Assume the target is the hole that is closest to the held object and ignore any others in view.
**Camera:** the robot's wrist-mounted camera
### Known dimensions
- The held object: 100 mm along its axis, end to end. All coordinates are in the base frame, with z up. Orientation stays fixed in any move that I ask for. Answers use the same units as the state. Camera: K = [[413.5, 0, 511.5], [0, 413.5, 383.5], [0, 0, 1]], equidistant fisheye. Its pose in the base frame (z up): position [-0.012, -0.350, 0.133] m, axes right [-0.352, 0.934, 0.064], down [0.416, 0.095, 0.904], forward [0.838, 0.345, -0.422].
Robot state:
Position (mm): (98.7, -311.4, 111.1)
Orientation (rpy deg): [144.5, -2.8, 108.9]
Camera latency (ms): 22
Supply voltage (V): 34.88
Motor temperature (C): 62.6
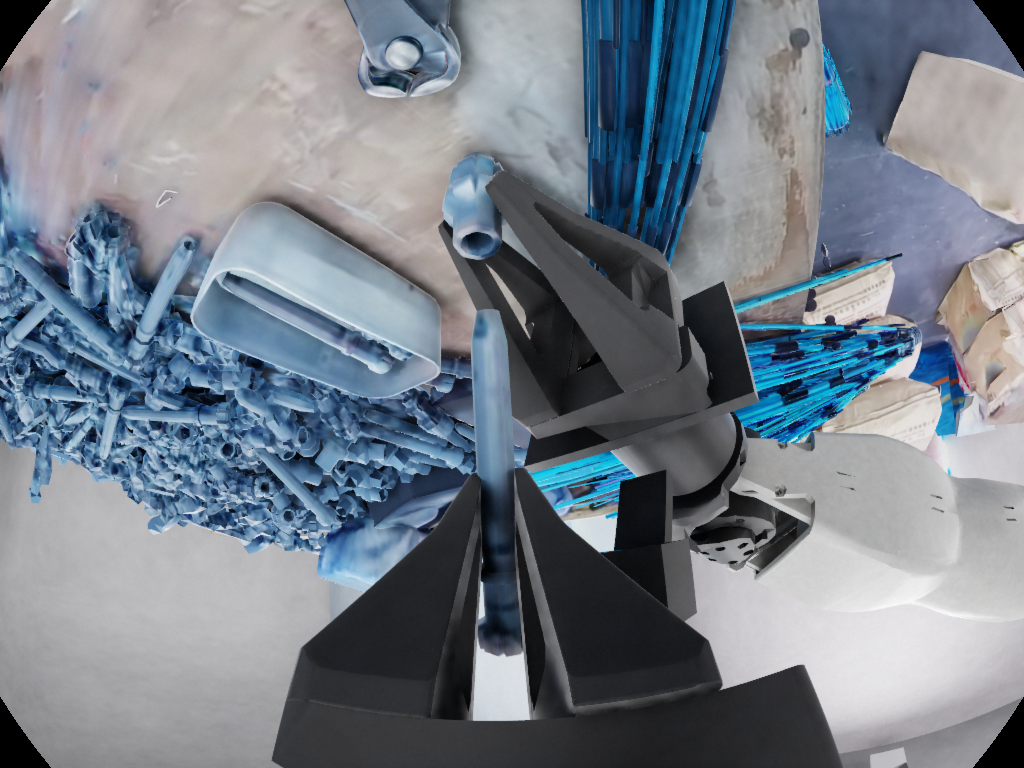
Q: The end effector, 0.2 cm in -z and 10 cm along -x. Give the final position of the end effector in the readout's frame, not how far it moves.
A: (-1.3, -311.4, 109.1)
